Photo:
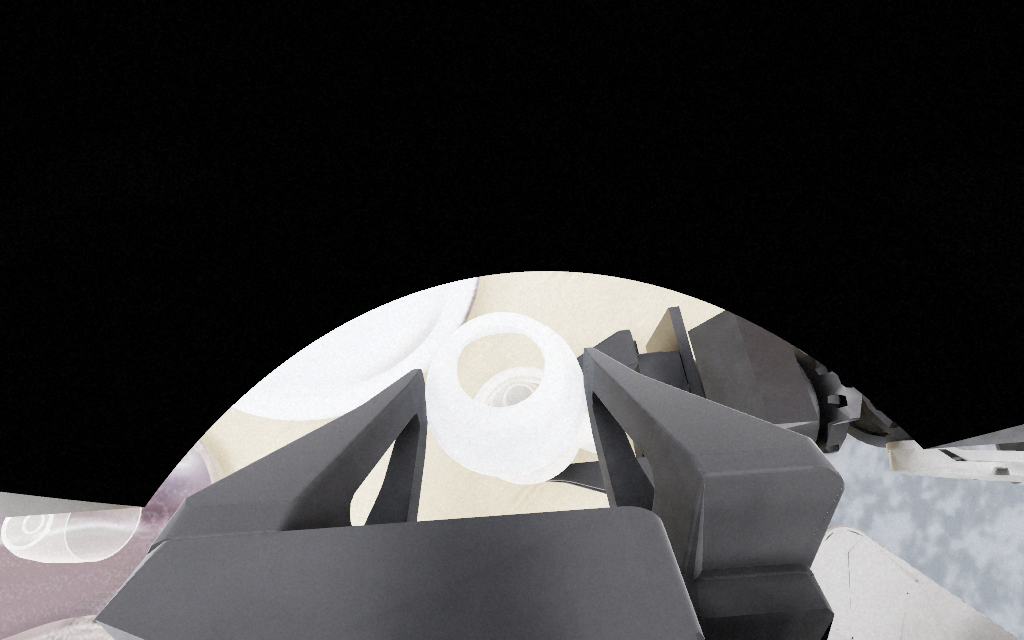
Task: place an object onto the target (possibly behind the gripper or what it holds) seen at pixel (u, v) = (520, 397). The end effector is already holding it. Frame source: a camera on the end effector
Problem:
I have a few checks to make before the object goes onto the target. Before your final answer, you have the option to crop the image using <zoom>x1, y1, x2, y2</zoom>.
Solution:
<zoom>390, 310, 610, 530</zoom>
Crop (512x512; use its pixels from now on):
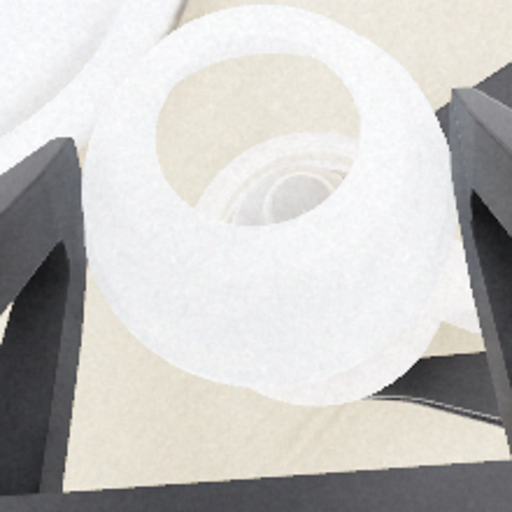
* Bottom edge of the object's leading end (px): x=266, y=389
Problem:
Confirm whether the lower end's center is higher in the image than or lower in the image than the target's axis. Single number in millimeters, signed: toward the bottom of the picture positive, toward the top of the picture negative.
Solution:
3
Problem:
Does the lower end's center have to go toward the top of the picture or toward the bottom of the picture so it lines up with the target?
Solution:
Up
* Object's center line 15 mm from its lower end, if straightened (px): x=265, y=171
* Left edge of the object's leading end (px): x=86, y=200
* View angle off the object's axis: 21°
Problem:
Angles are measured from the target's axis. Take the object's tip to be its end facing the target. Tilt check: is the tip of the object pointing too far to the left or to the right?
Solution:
right
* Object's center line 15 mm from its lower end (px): x=261, y=154
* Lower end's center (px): x=269, y=197
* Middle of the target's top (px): x=302, y=204
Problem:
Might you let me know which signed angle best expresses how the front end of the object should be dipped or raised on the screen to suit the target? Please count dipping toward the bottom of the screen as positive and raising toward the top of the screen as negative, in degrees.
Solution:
-8°
